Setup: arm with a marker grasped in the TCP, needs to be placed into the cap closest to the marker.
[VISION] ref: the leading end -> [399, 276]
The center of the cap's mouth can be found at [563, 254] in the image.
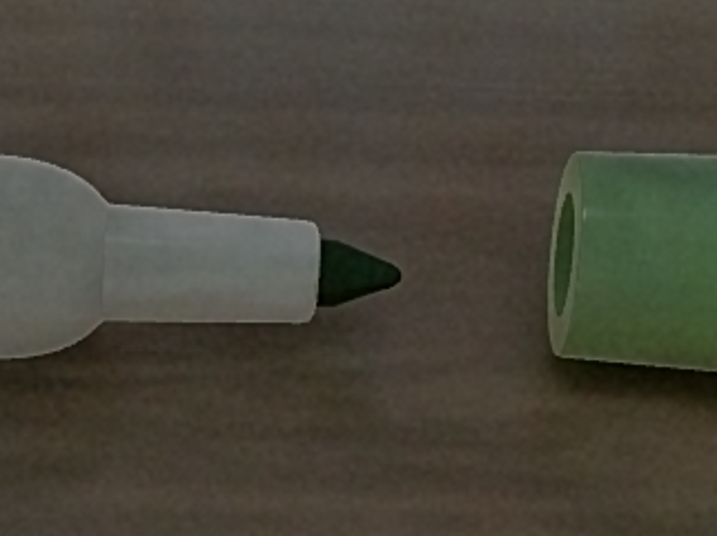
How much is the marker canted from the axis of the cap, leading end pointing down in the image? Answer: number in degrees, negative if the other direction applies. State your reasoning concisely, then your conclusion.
Leading end at [399, 276]
20 mm back along its center line: [144, 264]
If it were straight, that would be at [145, 260]
The difference has a component of 3.5 px down in the image
At about 12.73 px/mm, that's 3.5 / 12.73 = 0.3 mm
Its rear end leans asin(0.3 / 20) = 1° that way, so its leading end points up in the image
Answer: -1
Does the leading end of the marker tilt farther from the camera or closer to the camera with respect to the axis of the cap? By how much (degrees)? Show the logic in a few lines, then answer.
Leading end at [399, 276]
20 mm back along its center line: [144, 264]
If it were straight, that would be at [145, 260]
The difference has a component of 1.5 px closer to the camera
At about 1.1 px/mm, that's 1.5 / 1.1 = 1.4 mm
Its rear end leans asin(1.4 / 20) = 4° that way, so its leading end points farther from the camera
Answer: farther, 4°
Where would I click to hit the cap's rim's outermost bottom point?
[558, 317]
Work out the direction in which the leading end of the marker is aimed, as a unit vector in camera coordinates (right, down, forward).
[1.00, 0.05, -0.02]
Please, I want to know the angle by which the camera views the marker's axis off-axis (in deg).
83°
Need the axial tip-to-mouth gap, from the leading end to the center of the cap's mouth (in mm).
12.2 mm
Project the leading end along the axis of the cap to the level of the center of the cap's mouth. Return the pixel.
[558, 285]
